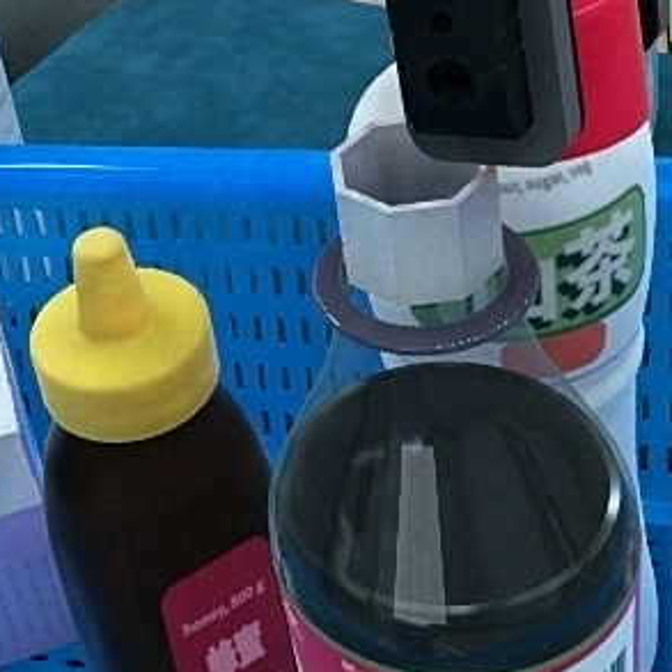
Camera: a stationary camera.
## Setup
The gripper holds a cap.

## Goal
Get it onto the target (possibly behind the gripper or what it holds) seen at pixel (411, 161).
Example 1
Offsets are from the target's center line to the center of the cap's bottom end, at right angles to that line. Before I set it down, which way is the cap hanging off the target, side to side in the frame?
Right

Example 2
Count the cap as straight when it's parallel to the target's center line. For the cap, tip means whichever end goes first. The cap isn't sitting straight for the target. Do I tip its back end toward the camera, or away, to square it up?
Toward

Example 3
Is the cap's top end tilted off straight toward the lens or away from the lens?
Away from the lens, 11 degrees.

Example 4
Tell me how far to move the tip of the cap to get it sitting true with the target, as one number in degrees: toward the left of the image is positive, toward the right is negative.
5°

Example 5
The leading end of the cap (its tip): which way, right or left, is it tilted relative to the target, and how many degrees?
Right, 5°
